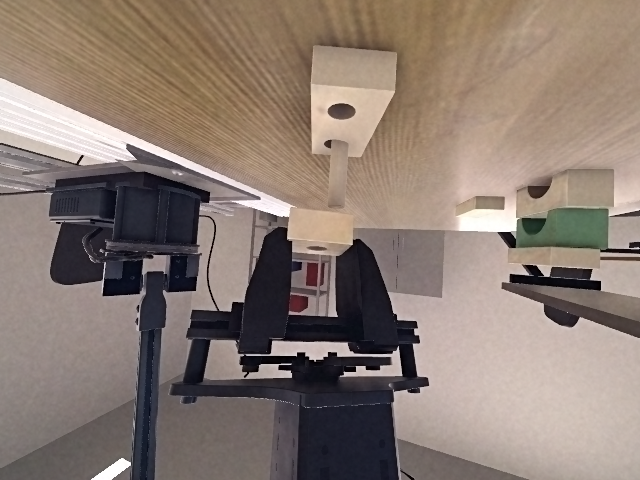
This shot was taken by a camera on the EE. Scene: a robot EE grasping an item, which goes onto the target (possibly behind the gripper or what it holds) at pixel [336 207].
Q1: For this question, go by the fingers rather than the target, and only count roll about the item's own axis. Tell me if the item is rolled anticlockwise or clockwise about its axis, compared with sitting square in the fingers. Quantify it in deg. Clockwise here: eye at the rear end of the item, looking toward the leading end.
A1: anticlockwise, 10°
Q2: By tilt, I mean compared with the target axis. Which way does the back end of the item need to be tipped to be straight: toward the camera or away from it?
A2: The back end needs to be tipped away from the camera.
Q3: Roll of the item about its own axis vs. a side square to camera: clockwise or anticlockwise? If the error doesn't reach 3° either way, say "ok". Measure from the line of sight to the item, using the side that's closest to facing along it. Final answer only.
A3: clockwise
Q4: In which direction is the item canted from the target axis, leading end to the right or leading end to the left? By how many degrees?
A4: 0°
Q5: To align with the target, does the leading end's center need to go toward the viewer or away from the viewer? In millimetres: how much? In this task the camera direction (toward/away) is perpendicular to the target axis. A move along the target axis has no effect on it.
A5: Hard to tell from this view: probably between 3.0 mm toward and 9.0 mm away. A closer look or another angle would help.
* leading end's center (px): (318,220)
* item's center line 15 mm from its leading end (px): (316,248)
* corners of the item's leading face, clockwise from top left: (289,206), (354,213), (340,231), (288,225)
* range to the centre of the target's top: 12.7 cm
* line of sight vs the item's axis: 71°
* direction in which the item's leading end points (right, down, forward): [0.06, -0.97, 0.25]
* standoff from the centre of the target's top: 7.6 mm
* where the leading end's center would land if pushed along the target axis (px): (319,205)
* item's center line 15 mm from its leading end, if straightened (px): (316,249)
